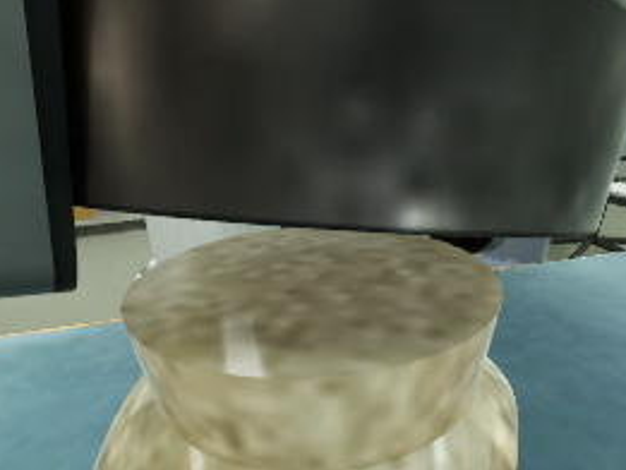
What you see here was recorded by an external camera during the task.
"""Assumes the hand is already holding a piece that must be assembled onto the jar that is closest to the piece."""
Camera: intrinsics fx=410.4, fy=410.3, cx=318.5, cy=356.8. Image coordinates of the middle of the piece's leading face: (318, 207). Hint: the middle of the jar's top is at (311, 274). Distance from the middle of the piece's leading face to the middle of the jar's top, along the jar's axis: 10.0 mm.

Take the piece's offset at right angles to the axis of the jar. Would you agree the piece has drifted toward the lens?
Yes
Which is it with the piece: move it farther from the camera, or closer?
Move it farther from the camera, 1.6 mm.
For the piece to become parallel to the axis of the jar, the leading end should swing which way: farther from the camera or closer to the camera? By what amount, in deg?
10.2° farther
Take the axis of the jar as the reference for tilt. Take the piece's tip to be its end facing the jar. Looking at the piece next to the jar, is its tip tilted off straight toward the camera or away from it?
Its tip is tilted off toward the camera.
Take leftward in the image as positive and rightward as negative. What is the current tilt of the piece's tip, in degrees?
5.9°
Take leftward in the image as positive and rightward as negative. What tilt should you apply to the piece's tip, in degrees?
-5.9°
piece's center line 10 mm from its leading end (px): (323, 123)
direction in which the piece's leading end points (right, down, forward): [-0.06, 0.92, 0.38]
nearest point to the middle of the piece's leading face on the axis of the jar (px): (307, 205)
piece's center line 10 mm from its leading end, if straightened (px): (315, 122)
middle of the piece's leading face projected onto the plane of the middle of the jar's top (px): (321, 278)
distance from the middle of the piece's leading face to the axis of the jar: 0.0021 m
